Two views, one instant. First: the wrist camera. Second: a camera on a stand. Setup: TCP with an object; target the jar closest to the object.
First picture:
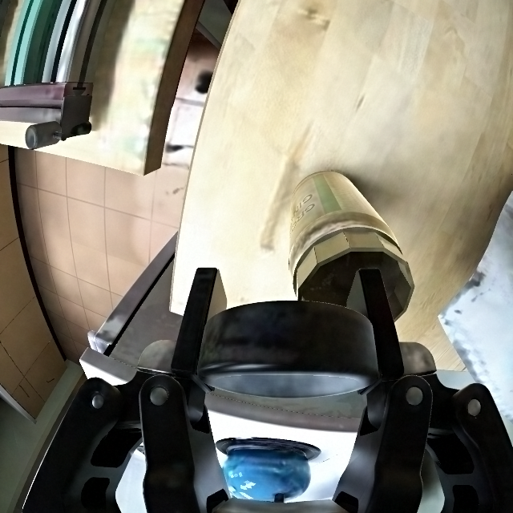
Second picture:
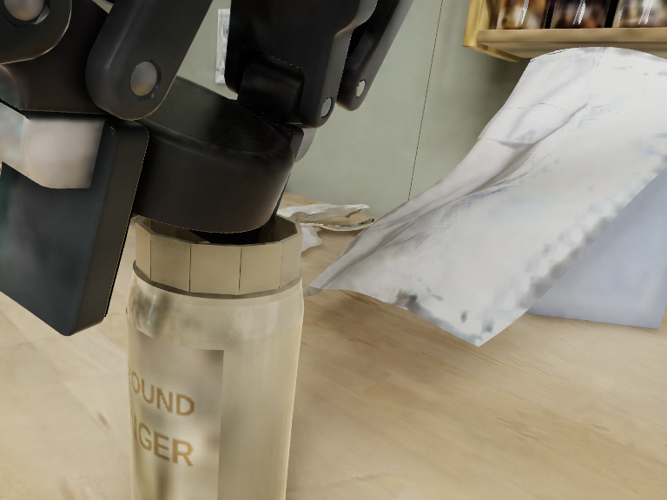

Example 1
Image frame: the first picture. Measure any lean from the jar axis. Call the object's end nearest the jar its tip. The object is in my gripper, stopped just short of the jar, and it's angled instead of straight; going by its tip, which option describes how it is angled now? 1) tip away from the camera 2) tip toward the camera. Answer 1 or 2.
2
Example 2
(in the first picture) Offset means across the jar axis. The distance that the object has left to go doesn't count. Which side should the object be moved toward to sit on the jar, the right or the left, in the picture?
right
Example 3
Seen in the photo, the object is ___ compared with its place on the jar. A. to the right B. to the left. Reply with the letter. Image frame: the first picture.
B
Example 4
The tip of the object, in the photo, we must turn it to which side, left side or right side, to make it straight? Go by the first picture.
left
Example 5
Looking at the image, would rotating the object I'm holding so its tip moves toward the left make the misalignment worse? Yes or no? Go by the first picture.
No
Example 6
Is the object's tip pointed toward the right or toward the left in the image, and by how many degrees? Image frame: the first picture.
Toward the right, 4°
